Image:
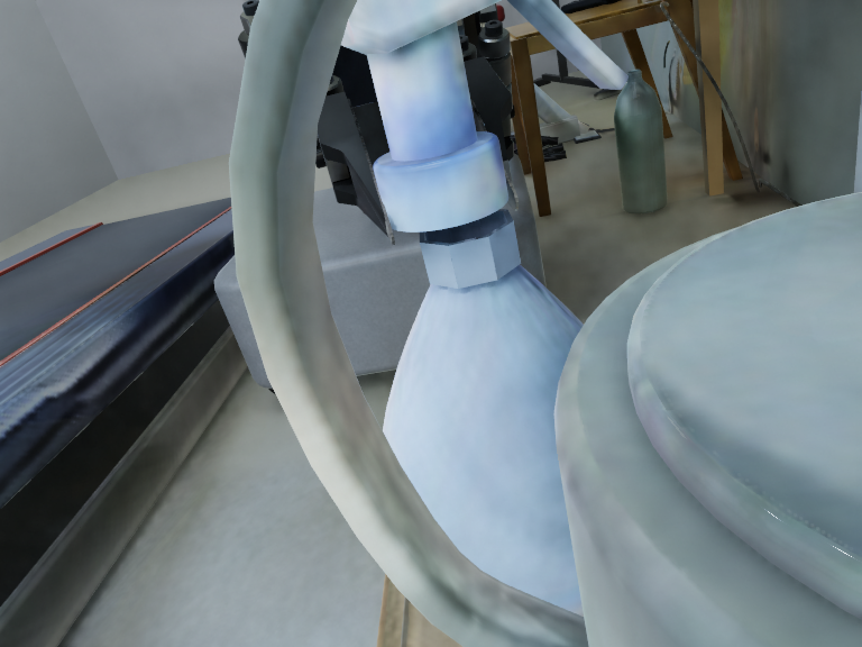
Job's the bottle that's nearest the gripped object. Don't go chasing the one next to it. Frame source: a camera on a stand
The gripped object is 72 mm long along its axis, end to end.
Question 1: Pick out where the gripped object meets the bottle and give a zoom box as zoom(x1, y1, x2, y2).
zoom(280, 0, 640, 360)
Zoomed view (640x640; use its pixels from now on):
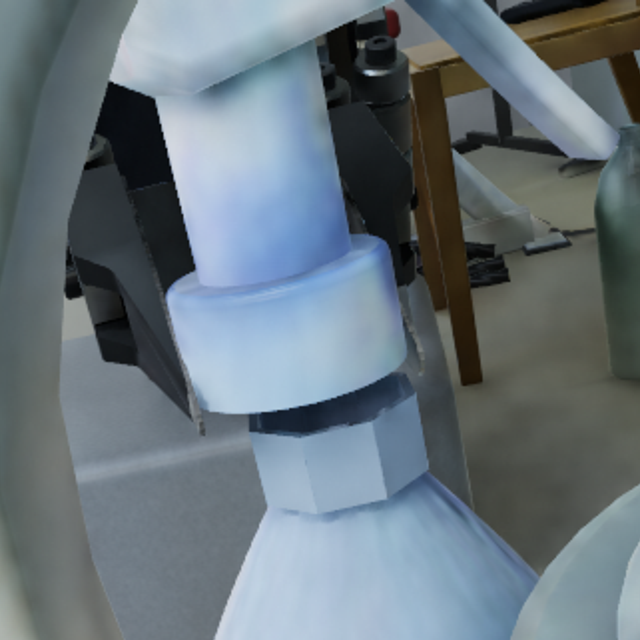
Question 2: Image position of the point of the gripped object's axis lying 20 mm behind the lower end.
(269, 234)
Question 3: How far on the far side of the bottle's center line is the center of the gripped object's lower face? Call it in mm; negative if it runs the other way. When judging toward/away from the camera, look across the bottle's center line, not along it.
-3
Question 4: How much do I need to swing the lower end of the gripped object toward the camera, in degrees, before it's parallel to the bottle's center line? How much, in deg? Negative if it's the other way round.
-1
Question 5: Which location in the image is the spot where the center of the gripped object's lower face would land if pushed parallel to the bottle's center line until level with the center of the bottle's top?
(307, 413)
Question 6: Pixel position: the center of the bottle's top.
(328, 401)
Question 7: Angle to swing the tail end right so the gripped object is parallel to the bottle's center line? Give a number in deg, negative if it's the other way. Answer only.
-1
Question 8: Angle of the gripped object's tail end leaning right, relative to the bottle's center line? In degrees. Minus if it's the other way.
1
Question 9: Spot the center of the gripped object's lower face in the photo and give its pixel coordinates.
(298, 372)
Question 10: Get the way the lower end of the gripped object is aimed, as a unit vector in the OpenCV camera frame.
[0.21, 0.88, 0.43]
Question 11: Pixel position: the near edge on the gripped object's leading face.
(304, 405)
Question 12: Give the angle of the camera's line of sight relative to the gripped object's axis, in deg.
74
